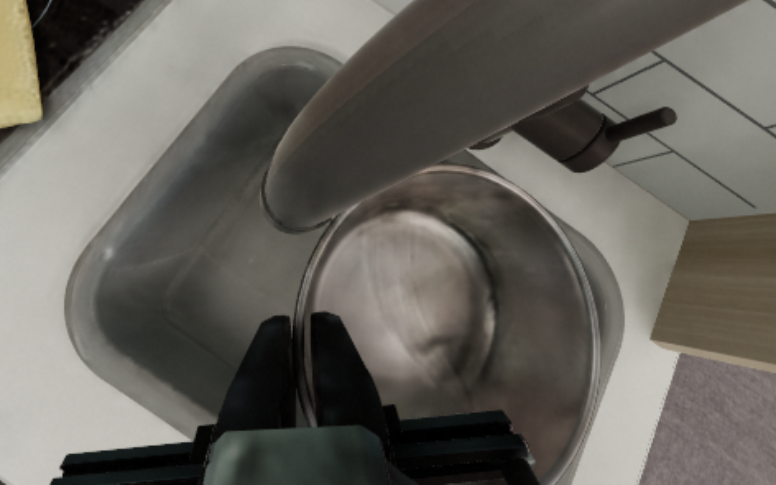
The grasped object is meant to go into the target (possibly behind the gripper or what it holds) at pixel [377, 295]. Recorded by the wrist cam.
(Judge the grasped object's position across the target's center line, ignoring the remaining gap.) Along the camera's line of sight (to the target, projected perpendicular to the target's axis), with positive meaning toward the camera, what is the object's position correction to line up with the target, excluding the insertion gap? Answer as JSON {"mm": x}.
{"mm": 10}
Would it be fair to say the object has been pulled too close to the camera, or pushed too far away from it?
pushed
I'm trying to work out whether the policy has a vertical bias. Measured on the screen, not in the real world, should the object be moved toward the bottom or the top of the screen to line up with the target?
Top
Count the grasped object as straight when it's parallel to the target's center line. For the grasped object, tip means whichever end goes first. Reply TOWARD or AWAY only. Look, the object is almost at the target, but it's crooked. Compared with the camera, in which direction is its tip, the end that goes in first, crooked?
TOWARD
